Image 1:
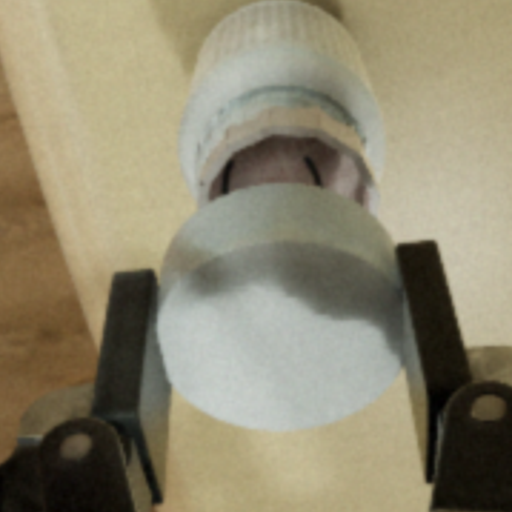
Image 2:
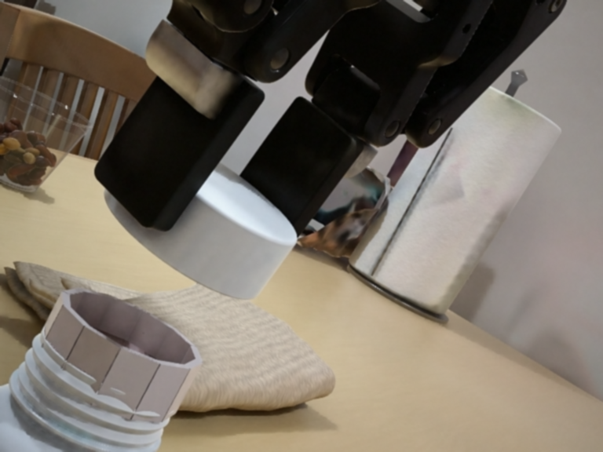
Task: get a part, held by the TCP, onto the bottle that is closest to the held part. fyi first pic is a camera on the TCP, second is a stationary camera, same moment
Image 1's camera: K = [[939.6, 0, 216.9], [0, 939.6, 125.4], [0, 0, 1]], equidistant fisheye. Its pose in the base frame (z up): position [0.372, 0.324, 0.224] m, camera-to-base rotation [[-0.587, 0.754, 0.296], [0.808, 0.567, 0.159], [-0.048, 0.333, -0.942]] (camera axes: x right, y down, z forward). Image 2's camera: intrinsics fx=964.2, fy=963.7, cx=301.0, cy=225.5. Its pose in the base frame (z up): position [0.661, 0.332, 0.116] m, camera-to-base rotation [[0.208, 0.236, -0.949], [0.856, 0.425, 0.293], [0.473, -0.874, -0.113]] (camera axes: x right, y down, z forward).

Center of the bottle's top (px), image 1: x=288, y=211
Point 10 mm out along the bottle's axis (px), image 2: x=151, y=291
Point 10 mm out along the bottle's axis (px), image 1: x=289, y=232
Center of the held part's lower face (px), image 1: x=281, y=284
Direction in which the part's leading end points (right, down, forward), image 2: [-0.58, 0.79, 0.20]
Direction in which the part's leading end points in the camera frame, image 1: [0.03, -0.48, 0.88]

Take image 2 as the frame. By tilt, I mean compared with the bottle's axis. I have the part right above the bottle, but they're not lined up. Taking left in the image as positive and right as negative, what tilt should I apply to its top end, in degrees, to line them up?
7.4°

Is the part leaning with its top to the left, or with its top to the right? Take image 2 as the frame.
Top to the right

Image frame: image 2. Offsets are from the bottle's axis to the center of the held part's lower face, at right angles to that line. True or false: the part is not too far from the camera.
True

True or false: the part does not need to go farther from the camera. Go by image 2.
False
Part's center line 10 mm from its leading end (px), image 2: x=206, y=208
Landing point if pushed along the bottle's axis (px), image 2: x=135, y=332
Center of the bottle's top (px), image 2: x=133, y=326
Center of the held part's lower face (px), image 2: x=183, y=241

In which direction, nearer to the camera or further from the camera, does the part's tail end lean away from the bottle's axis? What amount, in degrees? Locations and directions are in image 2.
5.8 degrees nearer
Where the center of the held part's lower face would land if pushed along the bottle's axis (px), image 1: x=279, y=225
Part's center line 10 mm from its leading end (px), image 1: x=282, y=319

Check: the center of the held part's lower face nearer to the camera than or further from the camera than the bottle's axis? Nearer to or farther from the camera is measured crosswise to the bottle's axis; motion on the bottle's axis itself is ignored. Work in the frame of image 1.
Further
